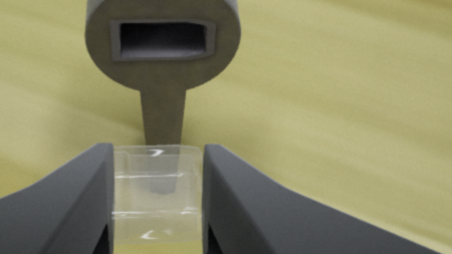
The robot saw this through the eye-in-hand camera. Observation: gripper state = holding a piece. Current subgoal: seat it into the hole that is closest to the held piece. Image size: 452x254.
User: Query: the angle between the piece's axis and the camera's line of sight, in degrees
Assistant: 46.2°
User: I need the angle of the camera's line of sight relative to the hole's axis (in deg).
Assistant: 42.2°
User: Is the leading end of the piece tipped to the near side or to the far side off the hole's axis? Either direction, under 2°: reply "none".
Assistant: far side
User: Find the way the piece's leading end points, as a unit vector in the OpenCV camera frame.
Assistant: [-0.01, -0.67, 0.74]
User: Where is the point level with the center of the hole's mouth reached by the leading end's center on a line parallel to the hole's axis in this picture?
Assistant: (153, 38)
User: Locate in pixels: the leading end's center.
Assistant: (156, 156)
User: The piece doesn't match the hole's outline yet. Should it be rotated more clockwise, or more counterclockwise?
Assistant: It should be rotated more clockwise.
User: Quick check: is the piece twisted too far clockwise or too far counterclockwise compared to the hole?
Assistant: counterclockwise
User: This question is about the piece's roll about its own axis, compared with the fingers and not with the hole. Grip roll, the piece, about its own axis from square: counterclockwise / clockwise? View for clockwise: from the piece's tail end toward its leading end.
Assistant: counterclockwise
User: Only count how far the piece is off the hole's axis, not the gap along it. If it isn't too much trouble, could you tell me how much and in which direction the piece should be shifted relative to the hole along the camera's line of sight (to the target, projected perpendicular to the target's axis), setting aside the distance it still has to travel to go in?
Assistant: 0.7 mm away from the camera
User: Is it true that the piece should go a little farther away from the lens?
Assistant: Yes
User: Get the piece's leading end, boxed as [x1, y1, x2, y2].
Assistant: [111, 140, 200, 172]
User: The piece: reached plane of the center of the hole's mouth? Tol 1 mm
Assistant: no
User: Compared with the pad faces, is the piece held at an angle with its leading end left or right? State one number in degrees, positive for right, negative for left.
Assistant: -0.7
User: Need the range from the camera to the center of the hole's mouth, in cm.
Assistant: 15.6 cm
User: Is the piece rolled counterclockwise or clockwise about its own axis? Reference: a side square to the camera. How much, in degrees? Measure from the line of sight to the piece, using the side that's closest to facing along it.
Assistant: counterclockwise, 1.8°
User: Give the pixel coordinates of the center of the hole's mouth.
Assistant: (163, 40)
